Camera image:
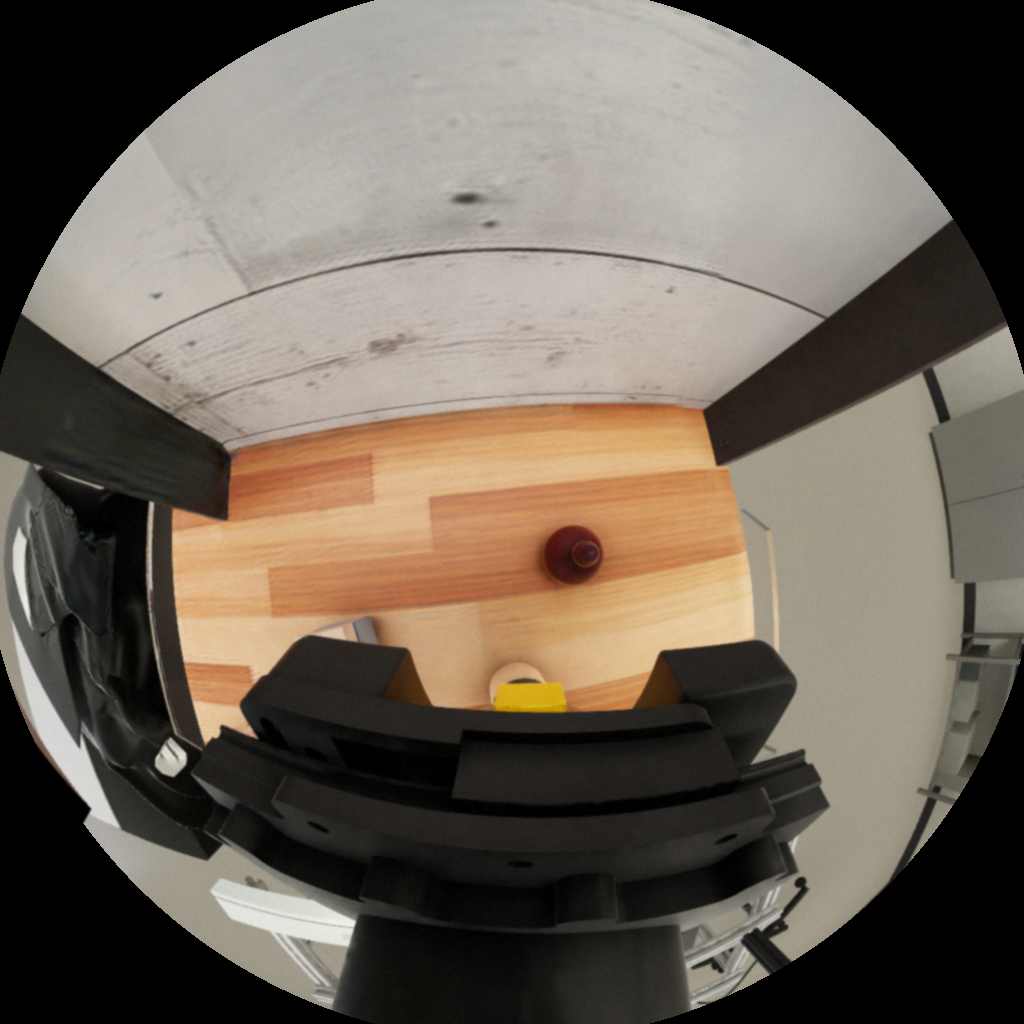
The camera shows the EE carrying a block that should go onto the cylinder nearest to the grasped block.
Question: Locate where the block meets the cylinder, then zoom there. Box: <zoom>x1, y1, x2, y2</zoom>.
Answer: <zoom>460, 640, 590, 770</zoom>
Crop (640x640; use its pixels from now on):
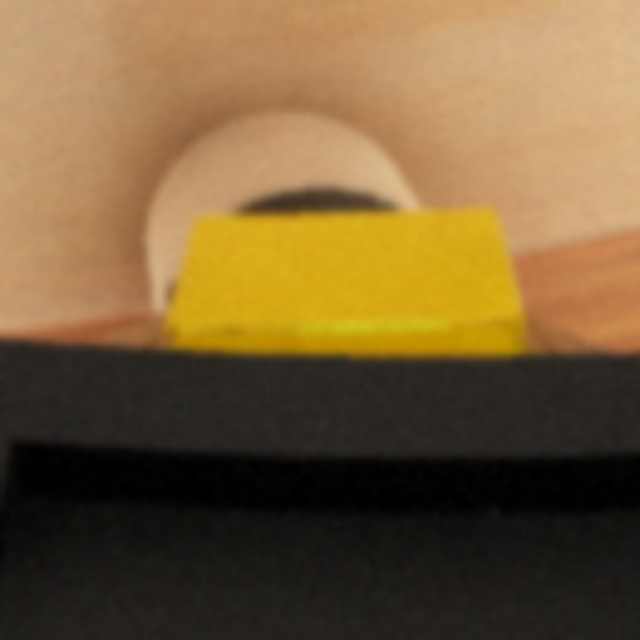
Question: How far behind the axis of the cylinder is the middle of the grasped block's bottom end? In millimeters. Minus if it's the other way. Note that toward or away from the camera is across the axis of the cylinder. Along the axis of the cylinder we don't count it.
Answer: +0.9
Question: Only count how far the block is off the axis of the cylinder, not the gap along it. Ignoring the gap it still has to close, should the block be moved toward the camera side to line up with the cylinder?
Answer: Yes
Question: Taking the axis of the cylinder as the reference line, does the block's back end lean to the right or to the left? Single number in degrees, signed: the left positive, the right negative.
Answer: +8
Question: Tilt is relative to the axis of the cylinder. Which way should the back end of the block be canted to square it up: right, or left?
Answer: It should be canted right.
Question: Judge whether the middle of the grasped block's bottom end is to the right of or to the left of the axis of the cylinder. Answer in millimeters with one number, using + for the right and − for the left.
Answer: +2.1
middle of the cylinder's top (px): (314,325)
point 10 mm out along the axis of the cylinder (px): (328,362)
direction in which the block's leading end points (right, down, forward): [0.05, 0.15, 0.99]
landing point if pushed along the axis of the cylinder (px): (338,325)
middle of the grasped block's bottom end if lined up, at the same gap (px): (324,352)
